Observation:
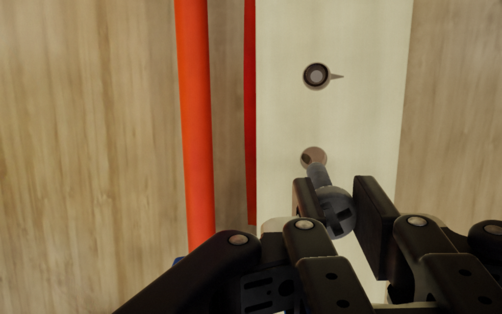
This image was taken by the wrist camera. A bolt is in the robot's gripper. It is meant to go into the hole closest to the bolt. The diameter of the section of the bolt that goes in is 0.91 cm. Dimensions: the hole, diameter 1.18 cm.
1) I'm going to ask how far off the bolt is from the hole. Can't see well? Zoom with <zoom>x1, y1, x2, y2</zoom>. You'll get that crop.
<zoom>260, 100, 360, 200</zoom>
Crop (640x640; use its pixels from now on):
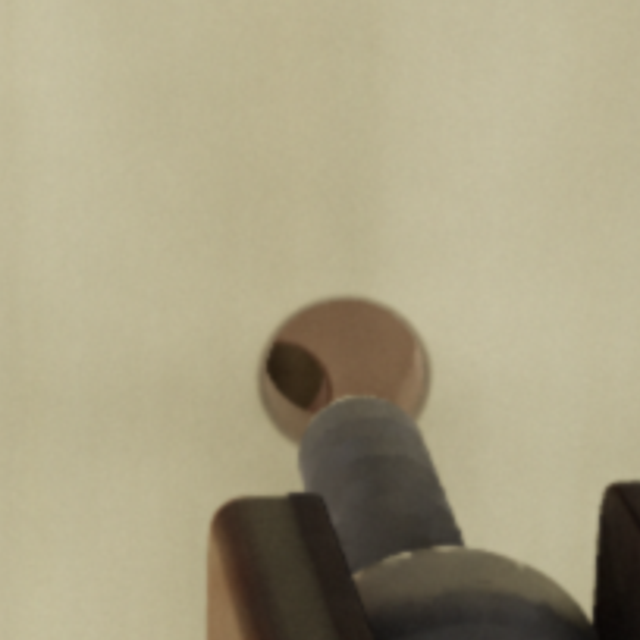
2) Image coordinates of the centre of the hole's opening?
(344, 378)
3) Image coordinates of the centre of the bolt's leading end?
(353, 431)
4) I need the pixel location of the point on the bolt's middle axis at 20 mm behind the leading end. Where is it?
(391, 544)
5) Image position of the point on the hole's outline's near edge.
(330, 303)
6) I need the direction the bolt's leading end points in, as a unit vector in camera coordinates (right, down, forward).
[0.00, -0.35, 0.94]
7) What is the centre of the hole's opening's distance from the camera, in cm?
22.6 cm
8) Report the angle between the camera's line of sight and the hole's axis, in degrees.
19
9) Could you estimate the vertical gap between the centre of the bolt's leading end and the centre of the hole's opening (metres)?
0.0113
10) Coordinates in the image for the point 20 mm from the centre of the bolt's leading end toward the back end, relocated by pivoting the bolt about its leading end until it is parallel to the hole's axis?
(371, 532)
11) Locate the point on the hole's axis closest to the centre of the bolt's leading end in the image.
(353, 427)
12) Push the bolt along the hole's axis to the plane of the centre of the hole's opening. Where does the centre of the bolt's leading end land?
(344, 382)
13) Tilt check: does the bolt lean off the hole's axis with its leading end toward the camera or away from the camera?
toward
